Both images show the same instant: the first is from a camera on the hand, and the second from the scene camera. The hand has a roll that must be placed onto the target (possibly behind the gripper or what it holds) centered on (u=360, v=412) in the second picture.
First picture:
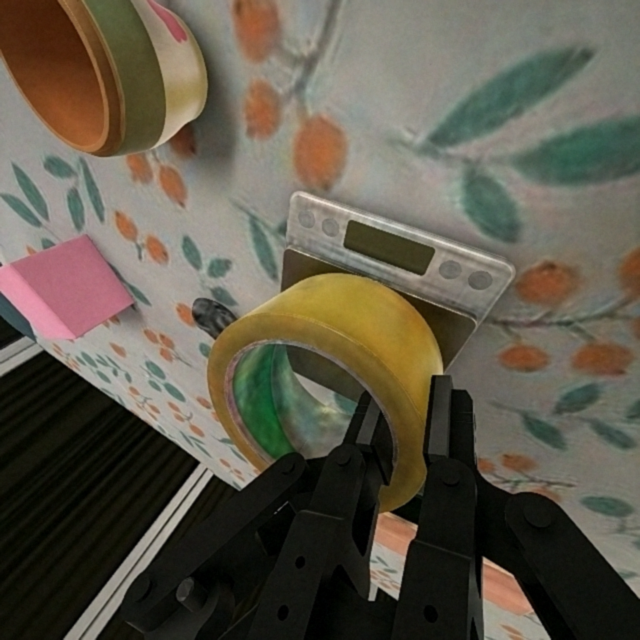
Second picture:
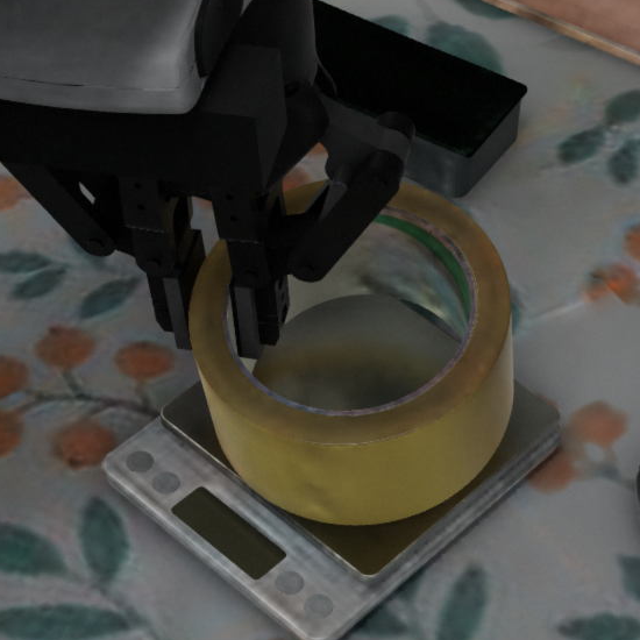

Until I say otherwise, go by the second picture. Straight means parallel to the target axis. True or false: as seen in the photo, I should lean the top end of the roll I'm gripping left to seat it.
False
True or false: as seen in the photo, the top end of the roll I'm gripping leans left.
True
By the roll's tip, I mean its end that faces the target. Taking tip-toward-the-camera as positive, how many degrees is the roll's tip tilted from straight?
-10.5 degrees
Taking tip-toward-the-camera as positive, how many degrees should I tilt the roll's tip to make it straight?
10.5 degrees
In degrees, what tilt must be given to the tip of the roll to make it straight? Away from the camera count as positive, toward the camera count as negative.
-10.5°
